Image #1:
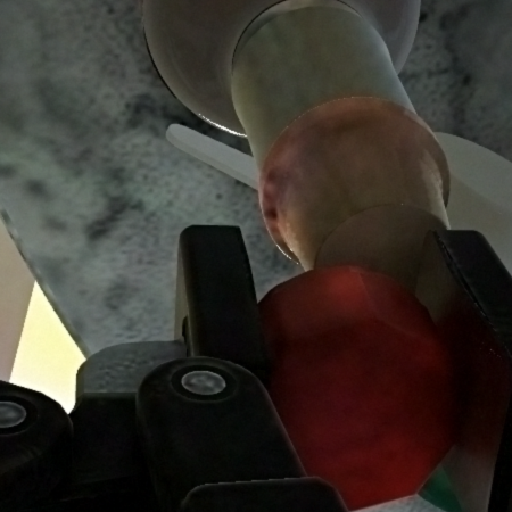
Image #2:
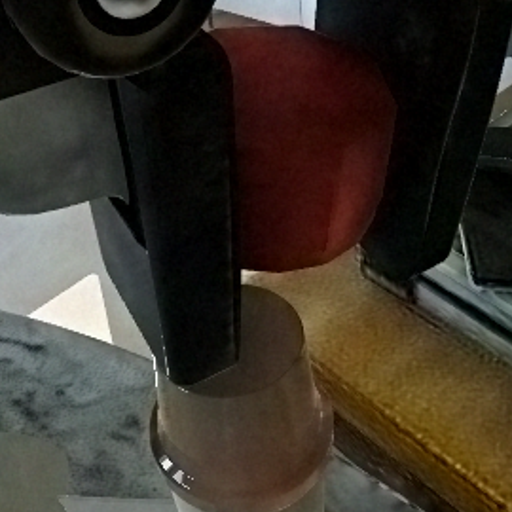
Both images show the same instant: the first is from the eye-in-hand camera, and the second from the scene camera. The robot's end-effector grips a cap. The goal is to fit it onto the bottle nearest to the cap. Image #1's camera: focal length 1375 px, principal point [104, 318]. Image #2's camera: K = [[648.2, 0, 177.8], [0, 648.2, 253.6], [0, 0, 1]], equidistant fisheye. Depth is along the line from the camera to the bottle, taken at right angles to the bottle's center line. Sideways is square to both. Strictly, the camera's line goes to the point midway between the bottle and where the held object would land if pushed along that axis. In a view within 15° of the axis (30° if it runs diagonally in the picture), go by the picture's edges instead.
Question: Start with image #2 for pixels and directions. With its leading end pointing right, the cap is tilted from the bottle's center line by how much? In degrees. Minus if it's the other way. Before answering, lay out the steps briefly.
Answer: Leading end at [267, 190]
10 mm back along its center line: [269, 115]
If it were straight, that would be at [260, 111]
The difference has a component of 7.9 px right
At about 9.81 px/mm, that's 7.9 / 9.81 = 0.8 mm
Its tail end leans asin(0.8 / 10) = 5° that way, so its leading end points left
Answer: -5
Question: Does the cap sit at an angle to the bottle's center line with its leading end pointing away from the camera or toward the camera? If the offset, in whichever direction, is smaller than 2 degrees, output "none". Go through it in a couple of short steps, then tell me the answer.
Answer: If it were straight, the cap would be seen about 54° from end-on
It's seen about 49° from end-on
Its tail end leans 54 - 49 = 5° toward the camera, so its leading end points away from the camera
Answer: Away
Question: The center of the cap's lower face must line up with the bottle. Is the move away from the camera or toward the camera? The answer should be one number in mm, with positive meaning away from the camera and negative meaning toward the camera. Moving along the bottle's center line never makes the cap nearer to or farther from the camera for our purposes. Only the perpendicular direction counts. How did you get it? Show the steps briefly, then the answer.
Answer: Image #2: leading end at [267, 190], bottle at [227, 335]
Image #1: leading end at [332, 359], bottle at [384, 265]
Let g be the gap along the axis, d the offset away from image #2's camera, and s the offset to the right in image #2
s ≈ 6.3 mm
In image #2 it looks 15.2 mm out along the axis: 0.67 g + 0.75 d - 0.05 s = 15.2
In image #1 it looks -9.6 mm across the axis (right is positive): -0.79 d - 0.61 s = -9.6
Solving: g = 15.0 mm, d = 7.3 mm
Answer: -7.3
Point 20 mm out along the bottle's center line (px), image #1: [420, 357]
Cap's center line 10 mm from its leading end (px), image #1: [346, 402]
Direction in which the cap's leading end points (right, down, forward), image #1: [-0.01, -0.46, 0.89]
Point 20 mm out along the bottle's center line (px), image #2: [207, 200]
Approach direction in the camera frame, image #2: [0.15, 0.75, 0.65]
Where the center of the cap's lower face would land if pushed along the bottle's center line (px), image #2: [274, 287]
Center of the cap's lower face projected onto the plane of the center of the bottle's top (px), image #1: [312, 290]
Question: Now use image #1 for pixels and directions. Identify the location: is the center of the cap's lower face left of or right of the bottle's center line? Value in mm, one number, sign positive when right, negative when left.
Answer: -9.6
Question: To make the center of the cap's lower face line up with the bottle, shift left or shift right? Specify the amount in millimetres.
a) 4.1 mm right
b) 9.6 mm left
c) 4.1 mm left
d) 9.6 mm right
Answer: d
